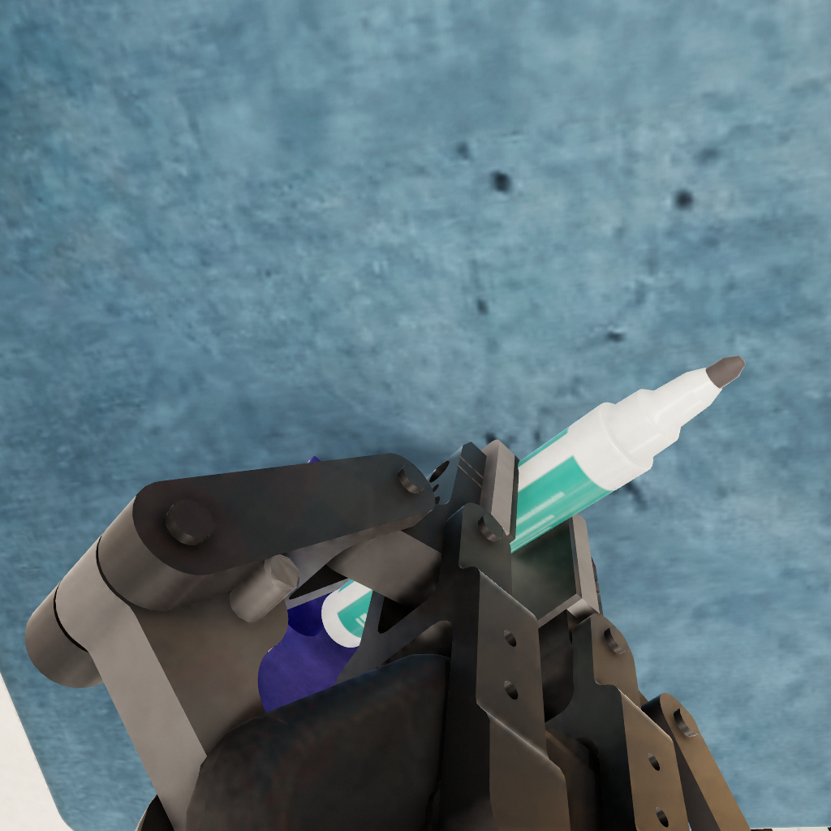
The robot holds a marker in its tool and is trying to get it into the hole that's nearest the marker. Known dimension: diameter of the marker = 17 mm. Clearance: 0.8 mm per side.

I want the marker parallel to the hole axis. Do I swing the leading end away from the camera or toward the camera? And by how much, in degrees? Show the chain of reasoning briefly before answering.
If it were straight, the marker would be seen about 56° from end-on
It's seen about 41° from end-on
Its tail end leans 56 - 41 = 15° toward the camera, so its leading end points away from the camera
Final answer: Toward, 15°
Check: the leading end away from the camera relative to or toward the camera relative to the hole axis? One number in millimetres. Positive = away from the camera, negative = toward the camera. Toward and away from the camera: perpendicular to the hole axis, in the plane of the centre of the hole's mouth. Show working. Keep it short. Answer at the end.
Leading end at (345, 619), hole at (300, 609)
Gap along the axis ≈ 11.8 mm
Pushed straight in, it lands at (319, 641)
Its miss has a component of 5.7 px toward the camera
Scale that way ≈ 2.05 px/mm
Offset = 5.7 / 2.05 = 2.8 mm
Final answer: -2.8
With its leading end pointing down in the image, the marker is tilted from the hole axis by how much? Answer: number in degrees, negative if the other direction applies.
-5
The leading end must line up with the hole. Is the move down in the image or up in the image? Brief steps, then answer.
Leading end at (345, 619), hole at (300, 609)
Gap along the axis ≈ 11.8 mm
Pushed straight in, it lands at (319, 641)
Its miss has a component of 36.3 px down in the image
Scale that way ≈ 3.34 px/mm
Offset = 36.3 / 3.34 = 10.9 mm
Final answer: Up
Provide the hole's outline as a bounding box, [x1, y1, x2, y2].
[276, 583, 324, 636]
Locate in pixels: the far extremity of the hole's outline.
(314, 598)
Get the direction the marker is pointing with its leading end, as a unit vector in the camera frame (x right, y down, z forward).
[-0.63, 0.54, 0.57]
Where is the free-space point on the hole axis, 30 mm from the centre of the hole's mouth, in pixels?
(365, 551)
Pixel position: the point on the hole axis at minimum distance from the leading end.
(325, 587)
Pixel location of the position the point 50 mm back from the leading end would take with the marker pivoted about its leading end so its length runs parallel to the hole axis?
(465, 516)
